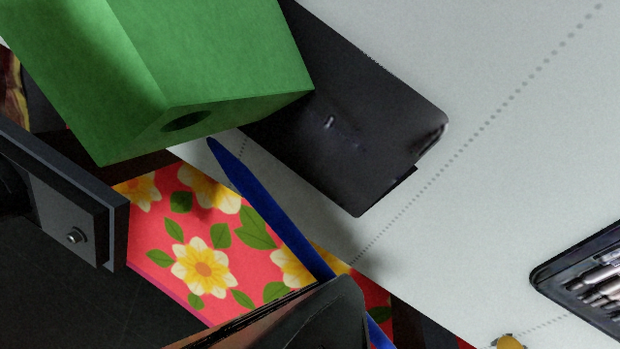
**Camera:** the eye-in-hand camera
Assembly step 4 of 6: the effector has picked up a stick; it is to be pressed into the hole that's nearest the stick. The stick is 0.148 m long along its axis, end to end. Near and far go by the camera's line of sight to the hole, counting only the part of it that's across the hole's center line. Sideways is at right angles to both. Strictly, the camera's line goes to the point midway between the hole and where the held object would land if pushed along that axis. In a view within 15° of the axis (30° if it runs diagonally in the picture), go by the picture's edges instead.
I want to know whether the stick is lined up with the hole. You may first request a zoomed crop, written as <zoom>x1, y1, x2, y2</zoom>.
<zoom>130, 40, 320, 230</zoom>
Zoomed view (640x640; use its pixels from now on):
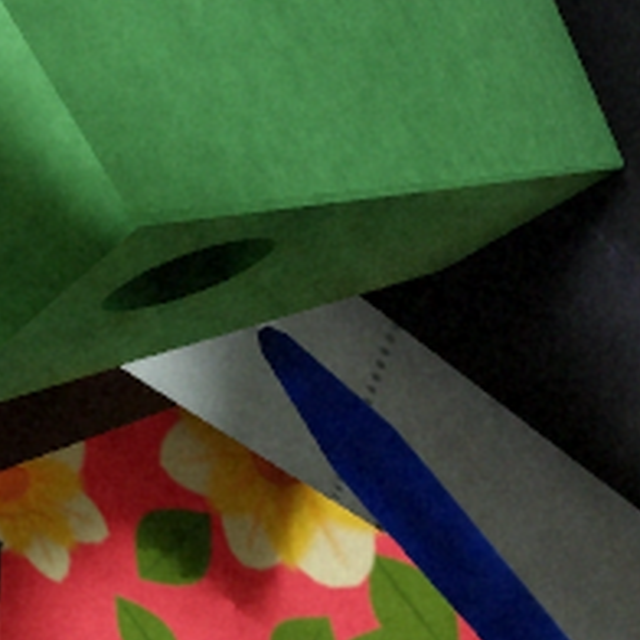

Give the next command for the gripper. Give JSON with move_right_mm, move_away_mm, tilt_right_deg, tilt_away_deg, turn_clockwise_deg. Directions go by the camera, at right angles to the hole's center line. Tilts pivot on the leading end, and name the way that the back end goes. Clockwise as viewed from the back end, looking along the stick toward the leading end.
{"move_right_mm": -2.2, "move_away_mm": -7.7, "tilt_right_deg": -10, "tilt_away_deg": 0, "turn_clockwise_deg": 0}
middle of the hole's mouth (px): (193, 275)
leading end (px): (262, 328)
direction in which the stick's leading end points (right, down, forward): [-0.56, -0.78, -0.28]

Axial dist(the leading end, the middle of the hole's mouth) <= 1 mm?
no
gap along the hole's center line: 4.0 mm
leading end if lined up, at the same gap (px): (225, 328)
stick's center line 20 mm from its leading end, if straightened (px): (385, 537)
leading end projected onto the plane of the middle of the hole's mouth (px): (235, 283)
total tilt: 10.1°
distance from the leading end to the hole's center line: 8.1 mm
